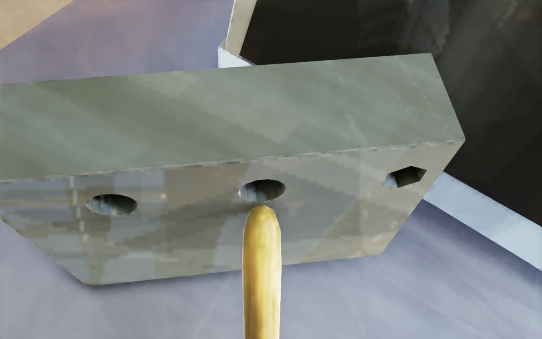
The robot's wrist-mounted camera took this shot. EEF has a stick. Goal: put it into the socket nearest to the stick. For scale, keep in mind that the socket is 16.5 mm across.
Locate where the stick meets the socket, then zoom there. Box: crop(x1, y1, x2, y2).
crop(140, 110, 350, 320)
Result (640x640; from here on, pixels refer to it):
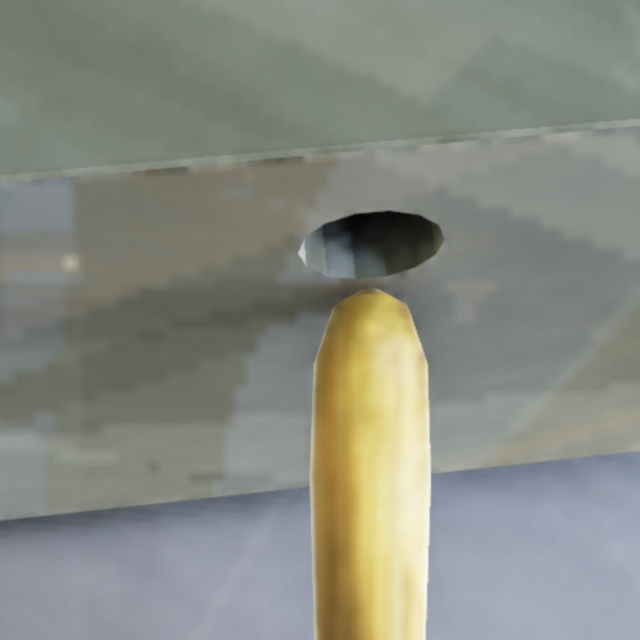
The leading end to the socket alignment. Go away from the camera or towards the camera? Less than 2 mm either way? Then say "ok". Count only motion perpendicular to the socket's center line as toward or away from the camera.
towards
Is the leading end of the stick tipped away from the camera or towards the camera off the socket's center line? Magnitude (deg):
1° away
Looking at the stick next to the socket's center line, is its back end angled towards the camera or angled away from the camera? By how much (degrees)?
1° towards
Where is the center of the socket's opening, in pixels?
[371, 246]
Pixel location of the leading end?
[370, 294]
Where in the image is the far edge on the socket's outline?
[375, 277]
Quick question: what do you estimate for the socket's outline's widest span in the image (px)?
147
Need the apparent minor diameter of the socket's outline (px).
65
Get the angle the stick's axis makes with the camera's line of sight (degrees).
65
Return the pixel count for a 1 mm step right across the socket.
8.9
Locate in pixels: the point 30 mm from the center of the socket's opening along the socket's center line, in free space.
[403, 510]
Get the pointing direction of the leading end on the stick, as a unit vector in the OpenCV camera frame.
[-0.01, -0.86, 0.50]
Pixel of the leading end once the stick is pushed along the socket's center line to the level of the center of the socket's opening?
[369, 285]
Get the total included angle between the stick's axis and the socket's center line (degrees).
6
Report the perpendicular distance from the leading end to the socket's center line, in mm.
10.2
